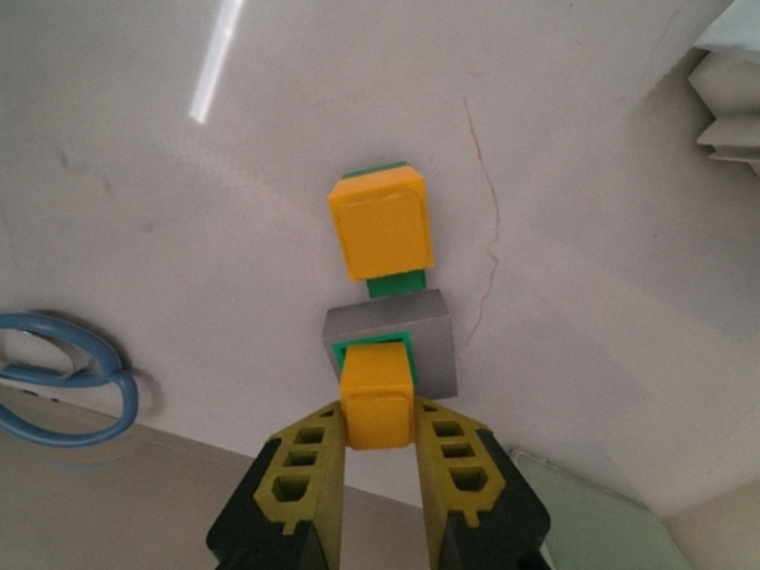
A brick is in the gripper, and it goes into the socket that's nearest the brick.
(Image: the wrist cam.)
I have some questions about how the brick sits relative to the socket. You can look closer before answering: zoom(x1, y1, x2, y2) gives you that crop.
zoom(280, 270, 480, 470)
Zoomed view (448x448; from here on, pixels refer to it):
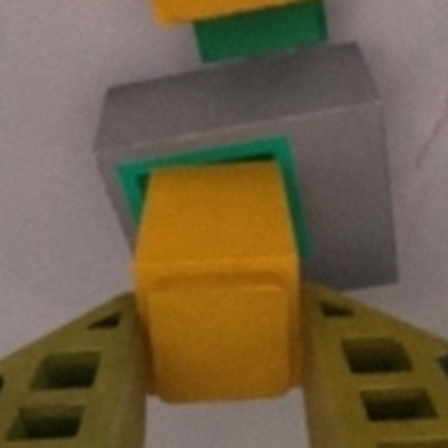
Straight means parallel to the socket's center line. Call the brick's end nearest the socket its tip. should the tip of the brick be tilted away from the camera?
no
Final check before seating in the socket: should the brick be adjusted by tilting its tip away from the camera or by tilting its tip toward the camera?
It should be adjusted by tilting its tip 12.3° toward the camera.
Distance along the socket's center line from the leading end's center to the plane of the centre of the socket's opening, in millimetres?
3.7 mm
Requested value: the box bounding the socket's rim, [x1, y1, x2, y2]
[135, 151, 293, 270]
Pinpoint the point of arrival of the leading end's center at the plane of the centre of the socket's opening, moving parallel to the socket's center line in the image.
(218, 208)
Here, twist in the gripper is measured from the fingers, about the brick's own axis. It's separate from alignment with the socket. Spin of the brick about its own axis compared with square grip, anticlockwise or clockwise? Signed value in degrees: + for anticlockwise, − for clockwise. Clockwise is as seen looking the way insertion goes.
1.0
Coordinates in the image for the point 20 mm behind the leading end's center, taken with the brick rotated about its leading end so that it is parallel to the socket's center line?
(221, 284)
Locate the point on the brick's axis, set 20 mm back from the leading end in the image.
(219, 269)
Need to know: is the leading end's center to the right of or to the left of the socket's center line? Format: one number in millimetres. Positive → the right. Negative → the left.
0.2
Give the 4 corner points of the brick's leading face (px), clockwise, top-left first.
(151, 167), (278, 160), (282, 268), (162, 275)
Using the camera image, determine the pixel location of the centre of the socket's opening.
(217, 214)
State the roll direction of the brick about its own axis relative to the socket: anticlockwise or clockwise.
Clockwise
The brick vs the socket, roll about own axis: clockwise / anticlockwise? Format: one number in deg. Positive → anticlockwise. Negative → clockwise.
-8.3
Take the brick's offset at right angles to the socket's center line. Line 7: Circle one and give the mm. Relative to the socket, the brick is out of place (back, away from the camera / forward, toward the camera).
Forward, toward the camera, 1.9 mm
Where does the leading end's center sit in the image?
(218, 219)
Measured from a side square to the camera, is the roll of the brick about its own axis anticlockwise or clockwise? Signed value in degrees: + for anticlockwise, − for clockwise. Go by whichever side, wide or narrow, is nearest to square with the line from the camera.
2.9
